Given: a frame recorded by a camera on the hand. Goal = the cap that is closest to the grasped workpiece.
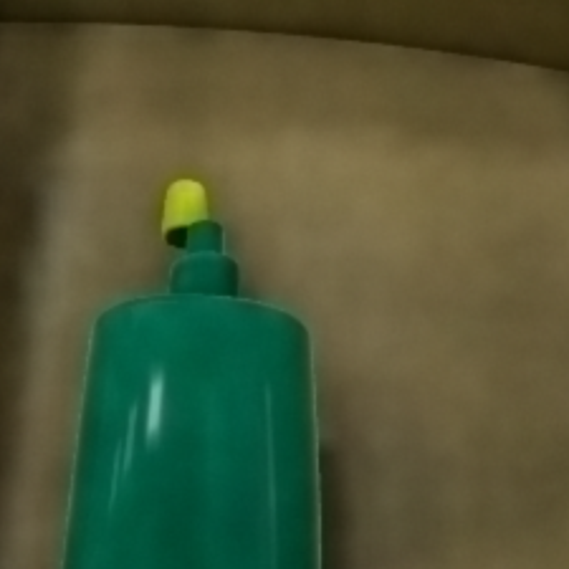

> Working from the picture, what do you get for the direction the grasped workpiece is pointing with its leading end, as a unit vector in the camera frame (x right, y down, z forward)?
[0.06, -0.80, 0.60]

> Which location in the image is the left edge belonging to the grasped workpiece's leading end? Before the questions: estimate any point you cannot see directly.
(187, 231)

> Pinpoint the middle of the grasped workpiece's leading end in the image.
(205, 231)

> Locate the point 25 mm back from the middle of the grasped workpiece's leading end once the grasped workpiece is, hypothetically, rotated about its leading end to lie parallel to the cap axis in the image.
(204, 329)

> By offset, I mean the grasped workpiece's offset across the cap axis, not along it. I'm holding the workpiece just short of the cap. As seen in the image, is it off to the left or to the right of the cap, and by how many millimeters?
To the right, 4.8 mm

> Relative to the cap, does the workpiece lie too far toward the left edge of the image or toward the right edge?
It lies too far toward the right edge.

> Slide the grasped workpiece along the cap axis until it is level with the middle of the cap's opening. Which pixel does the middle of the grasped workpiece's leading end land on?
(205, 220)

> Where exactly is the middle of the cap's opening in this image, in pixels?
(185, 238)

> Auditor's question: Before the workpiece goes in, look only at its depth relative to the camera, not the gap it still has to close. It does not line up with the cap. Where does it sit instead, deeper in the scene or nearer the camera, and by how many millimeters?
Nearer the camera, 8.3 mm

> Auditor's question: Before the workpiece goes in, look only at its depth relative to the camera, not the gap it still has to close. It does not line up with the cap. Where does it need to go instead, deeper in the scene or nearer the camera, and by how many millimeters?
Deeper in the scene, 8.3 mm

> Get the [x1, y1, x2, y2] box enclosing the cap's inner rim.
[165, 227, 204, 248]

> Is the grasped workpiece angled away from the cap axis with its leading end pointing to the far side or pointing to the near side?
far side

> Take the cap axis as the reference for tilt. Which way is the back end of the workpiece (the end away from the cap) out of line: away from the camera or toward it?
Toward it

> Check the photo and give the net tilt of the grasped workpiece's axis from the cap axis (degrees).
7
